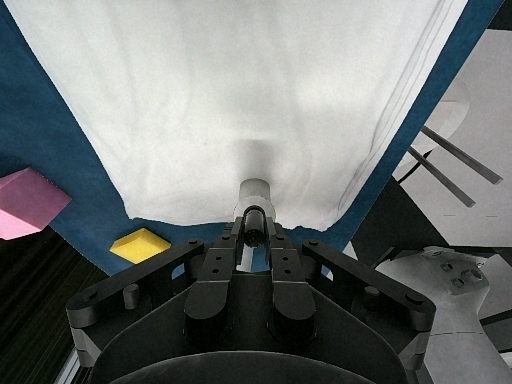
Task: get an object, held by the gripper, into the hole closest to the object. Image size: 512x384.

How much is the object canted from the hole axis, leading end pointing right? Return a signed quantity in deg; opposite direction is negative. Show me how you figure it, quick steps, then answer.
Leading end at (254, 217)
30 mm back along its center line: (254, 231)
If it were straight, that would be at (254, 223)
The difference has a component of 0.6 px left
At about 1.29 px/mm, that's 0.6 / 1.29 = 0.5 mm
Its rear end leans asin(0.5 / 30) = 1° that way, so its leading end points right
So: 1
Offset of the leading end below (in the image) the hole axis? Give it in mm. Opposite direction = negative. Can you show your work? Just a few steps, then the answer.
Leading end at (254, 217), hole at (254, 216)
Gap along the axis ≈ 25.5 mm
Pushed straight in, it lands at (254, 214)
Its miss has a component of 2.3 px up in the image
Scale that way ≈ 0.93 px/mm
Offset = 2.3 / 0.93 = 2.5 mm
So: -2.5
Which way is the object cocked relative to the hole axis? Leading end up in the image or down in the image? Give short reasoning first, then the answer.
Leading end at (254, 217)
30 mm back along its center line: (254, 231)
If it were straight, that would be at (254, 223)
The difference has a component of 7.5 px down in the image
At about 1.28 px/mm, that's 7.5 / 1.28 = 5.9 mm
Its rear end leans asin(5.9 / 30) = 11° that way, so its leading end points up in the image
So: up
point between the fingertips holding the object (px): (254, 231)
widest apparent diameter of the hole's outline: 18 px
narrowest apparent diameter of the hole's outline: 18 px
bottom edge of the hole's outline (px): (254, 225)
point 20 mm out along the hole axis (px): (254, 219)
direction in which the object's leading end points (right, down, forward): [0.00, -0.21, 0.98]
